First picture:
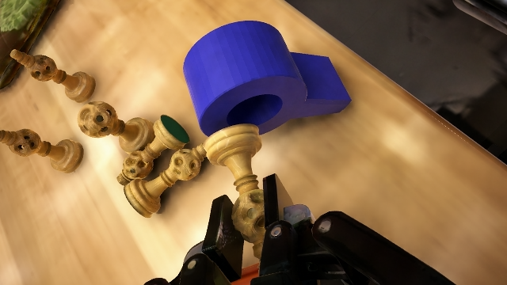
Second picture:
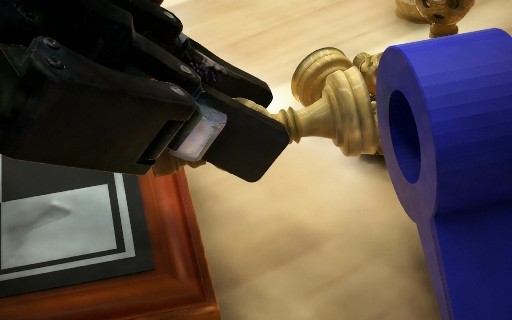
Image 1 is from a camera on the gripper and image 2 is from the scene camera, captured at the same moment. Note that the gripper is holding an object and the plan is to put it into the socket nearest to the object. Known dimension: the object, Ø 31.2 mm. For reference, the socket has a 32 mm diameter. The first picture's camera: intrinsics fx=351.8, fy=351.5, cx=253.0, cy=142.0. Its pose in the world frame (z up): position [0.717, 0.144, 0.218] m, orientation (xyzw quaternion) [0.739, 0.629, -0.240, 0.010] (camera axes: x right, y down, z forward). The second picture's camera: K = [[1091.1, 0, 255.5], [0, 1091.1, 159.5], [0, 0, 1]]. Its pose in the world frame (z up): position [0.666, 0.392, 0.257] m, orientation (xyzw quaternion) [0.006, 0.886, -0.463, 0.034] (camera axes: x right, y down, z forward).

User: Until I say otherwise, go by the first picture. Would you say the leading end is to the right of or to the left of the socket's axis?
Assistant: Left

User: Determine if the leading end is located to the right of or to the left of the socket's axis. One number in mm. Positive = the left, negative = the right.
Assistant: 17

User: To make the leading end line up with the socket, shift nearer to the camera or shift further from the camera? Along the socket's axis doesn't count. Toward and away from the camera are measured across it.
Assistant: Nearer

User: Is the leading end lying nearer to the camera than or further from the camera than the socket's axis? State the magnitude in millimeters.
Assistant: Further, 2 mm

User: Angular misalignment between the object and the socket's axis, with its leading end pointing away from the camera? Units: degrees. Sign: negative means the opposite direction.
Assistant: -3.8

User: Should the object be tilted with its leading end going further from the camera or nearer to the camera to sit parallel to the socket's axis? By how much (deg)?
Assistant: Further, 3.8 degrees
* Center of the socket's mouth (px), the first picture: x=254, y=112
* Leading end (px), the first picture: x=231, y=138
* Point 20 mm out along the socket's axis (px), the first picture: x=267, y=143
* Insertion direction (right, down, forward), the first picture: [-0.32, -0.86, 0.41]
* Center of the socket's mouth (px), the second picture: x=404, y=136
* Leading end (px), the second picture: x=363, y=110
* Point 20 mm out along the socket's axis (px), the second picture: x=346, y=147
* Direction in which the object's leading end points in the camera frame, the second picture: [0.97, -0.22, 0.09]
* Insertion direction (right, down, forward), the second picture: [0.97, -0.18, 0.15]
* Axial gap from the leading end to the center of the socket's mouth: 9 mm
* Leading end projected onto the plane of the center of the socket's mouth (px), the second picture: x=387, y=105
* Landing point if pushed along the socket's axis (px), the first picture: x=226, y=124

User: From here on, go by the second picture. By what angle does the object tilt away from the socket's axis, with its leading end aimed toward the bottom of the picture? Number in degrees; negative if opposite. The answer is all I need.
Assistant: -2.3

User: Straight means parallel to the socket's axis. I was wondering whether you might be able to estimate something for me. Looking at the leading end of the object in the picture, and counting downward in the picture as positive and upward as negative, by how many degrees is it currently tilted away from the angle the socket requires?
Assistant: -2.3°

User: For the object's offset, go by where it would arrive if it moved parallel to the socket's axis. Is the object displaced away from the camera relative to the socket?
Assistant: Yes

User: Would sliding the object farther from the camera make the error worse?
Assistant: Yes
